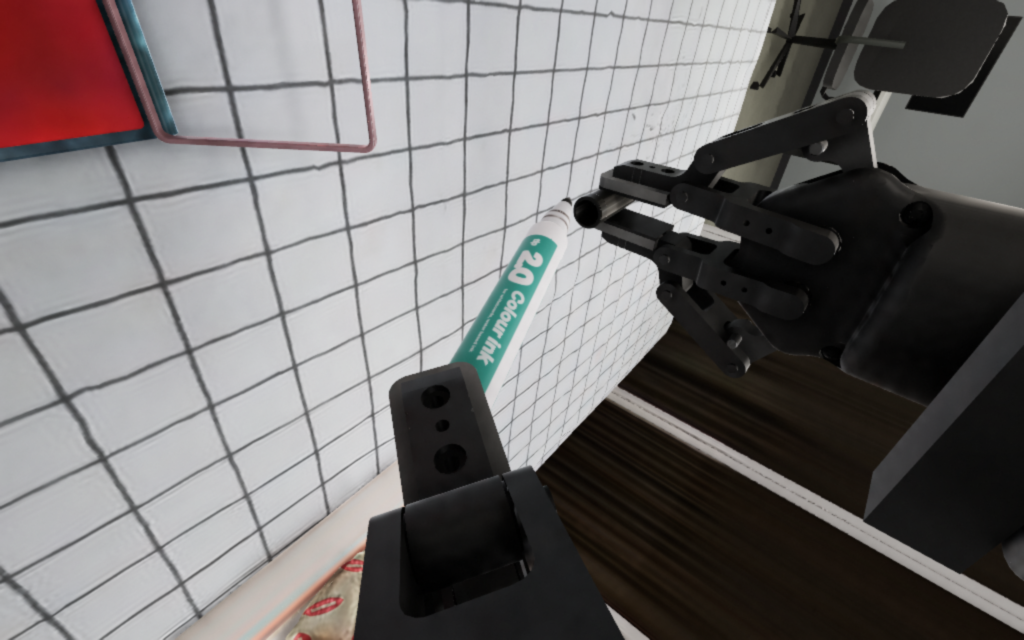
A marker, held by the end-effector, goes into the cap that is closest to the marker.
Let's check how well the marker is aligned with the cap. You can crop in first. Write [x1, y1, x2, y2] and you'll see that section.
[490, 100, 640, 250]
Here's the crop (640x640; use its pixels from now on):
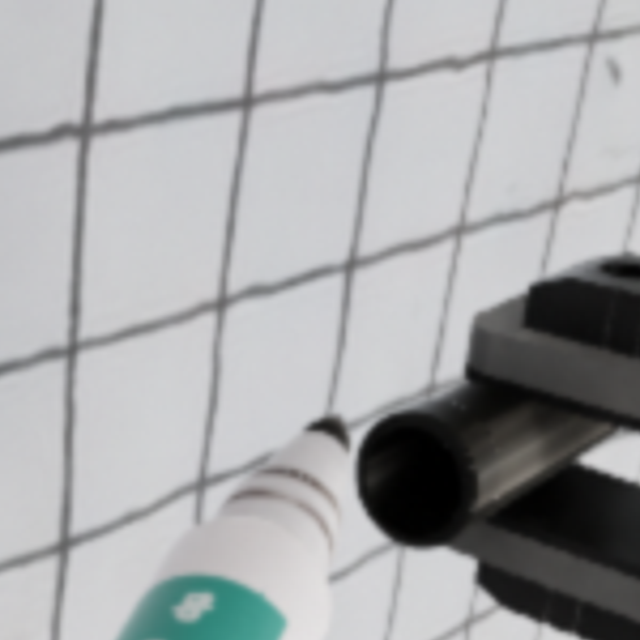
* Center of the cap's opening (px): [411, 482]
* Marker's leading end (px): [337, 421]
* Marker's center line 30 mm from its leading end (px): [250, 584]
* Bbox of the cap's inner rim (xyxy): [364, 427, 461, 537]
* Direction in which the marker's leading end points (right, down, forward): [0.34, -0.67, 0.66]
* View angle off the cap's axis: 35 degrees
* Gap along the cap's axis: 0.0247 m
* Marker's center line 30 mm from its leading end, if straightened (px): [156, 506]
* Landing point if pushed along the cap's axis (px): [461, 362]
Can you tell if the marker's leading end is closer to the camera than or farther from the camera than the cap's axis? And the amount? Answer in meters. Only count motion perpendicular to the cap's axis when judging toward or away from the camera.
Closer, 0.0123 m
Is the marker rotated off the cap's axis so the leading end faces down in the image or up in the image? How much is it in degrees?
Up, 20 degrees
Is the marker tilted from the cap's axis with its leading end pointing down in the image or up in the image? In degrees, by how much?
Up, 20 degrees
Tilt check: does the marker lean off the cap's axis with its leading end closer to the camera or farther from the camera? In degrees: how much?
Farther, 9 degrees
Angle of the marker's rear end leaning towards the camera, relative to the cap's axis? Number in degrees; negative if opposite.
9
